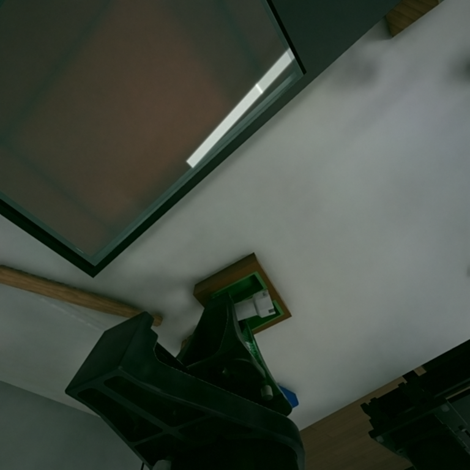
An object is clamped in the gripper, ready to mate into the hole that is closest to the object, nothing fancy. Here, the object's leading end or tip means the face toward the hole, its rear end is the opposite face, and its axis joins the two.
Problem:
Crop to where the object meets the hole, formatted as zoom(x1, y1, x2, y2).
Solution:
zoom(200, 240, 300, 340)
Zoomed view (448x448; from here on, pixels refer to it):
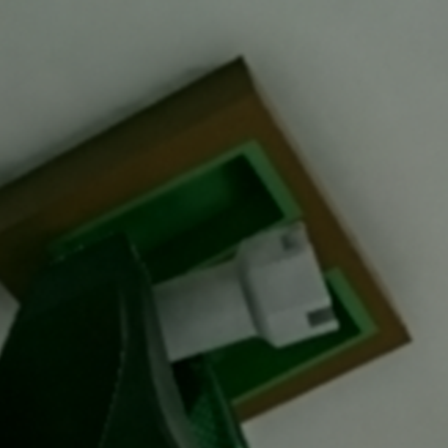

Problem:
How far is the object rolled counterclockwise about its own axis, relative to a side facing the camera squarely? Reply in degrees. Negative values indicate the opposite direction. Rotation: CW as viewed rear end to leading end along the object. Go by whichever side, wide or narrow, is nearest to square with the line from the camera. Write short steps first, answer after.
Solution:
Across its leading end, its midline runs from (100, 299) to (304, 234)
Square to the camera, that would run from (96, 288) to (307, 246)
So it's rolled about 8° counterclockwise
=> +8

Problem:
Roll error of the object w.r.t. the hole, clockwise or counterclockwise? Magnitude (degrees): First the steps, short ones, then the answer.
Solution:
Across its leading end, its midline runs from (100, 299) to (304, 234)
Matched to the hole, that would run from (109, 314) to (296, 218)
So it's rolled about 12° clockwise
=> clockwise, 12°

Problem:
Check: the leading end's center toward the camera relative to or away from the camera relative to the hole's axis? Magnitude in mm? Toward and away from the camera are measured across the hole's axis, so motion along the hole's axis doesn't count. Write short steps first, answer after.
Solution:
Leading end at (201, 267), hole at (176, 231)
Gap along the axis ≈ 15.1 mm
Pushed straight in, it lands at (192, 220)
Its miss has a component of 8.3 px toward the camera
Scale that way ≈ 3.53 px/mm
Offset = 8.3 / 3.53 = 2.4 mm
=> toward, 2.4 mm

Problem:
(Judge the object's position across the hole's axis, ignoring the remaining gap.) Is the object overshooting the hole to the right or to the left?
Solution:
right

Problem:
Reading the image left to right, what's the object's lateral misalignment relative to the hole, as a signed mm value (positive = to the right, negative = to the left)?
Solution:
+4.1 mm

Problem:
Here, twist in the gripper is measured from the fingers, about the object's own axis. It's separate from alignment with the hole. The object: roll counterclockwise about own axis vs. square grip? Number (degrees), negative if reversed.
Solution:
-10

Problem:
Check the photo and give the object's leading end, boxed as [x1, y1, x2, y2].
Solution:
[91, 222, 306, 316]

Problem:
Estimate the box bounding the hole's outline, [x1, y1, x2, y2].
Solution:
[62, 149, 288, 308]

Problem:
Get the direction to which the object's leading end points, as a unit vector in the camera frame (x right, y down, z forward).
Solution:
[-0.09, -0.39, 0.92]

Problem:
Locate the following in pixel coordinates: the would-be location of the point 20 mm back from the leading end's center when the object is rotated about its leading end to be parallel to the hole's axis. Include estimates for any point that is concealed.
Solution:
(216, 342)
